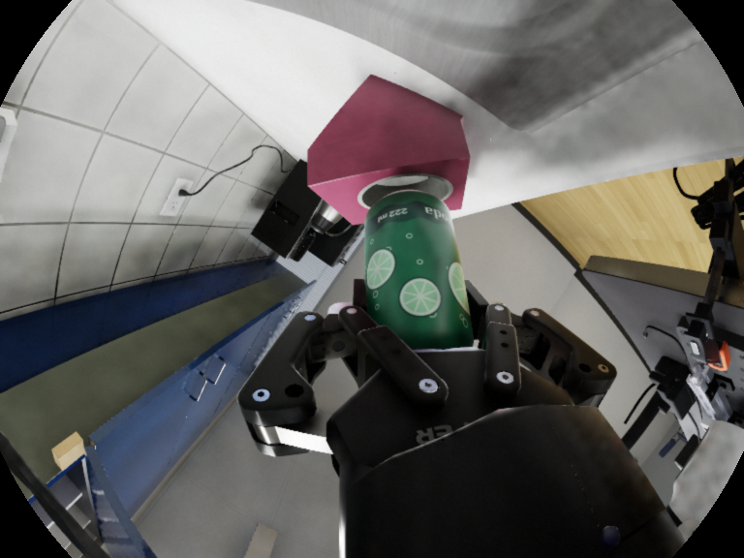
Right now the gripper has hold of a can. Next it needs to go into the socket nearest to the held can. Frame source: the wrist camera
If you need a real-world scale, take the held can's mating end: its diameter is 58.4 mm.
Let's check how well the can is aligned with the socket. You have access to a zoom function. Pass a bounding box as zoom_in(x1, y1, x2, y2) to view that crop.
zoom_in(310, 100, 580, 370)
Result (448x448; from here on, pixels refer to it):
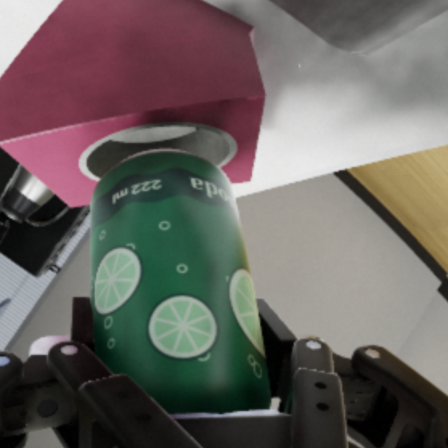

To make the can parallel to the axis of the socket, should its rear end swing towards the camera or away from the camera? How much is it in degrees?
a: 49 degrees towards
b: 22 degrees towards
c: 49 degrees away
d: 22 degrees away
d

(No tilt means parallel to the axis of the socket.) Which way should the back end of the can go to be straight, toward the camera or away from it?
Away from the camera, by 22°.

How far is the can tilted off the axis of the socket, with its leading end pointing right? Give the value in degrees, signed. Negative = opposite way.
0

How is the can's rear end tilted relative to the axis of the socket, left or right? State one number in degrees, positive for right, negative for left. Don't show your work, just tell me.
0

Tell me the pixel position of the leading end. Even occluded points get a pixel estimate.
[160, 189]

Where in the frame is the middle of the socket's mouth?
[158, 159]

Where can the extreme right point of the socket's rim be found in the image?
[229, 151]

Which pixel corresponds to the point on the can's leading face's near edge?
[155, 147]

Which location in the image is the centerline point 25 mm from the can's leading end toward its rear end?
[166, 238]

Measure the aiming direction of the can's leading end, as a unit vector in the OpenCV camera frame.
[-0.01, -0.88, 0.48]

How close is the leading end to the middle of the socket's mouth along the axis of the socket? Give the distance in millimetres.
14.1 mm

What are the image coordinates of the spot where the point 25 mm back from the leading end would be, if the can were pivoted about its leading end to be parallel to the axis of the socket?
[168, 247]

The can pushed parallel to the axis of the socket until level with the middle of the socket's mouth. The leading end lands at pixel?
[156, 158]
